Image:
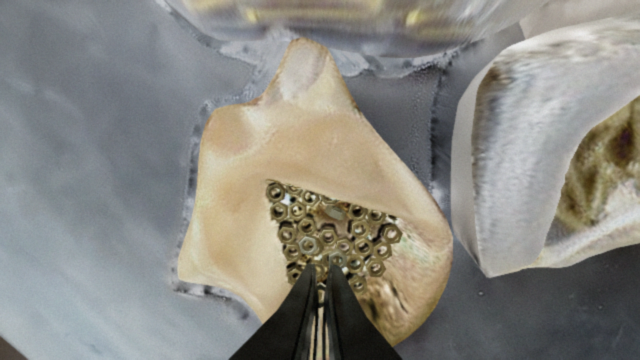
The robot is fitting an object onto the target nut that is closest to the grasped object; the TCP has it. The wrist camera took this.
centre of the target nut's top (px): [315, 271]
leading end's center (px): [320, 293]
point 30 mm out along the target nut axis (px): [309, 315]
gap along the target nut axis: 11 mm
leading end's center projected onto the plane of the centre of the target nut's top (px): [321, 279]

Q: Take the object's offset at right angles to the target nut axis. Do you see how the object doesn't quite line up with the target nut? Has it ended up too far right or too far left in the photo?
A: It's ended up too far right.

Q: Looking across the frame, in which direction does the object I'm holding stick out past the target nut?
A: To the right.

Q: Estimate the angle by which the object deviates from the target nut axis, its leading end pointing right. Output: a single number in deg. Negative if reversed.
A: 0

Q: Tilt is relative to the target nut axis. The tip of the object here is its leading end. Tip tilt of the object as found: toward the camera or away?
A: As found, the tip is tilted 17° away from the camera.

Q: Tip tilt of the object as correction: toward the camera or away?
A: As correction, the tip should be tilted 17° toward the camera.

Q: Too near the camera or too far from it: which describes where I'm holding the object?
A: Too far from it.
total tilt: 17°
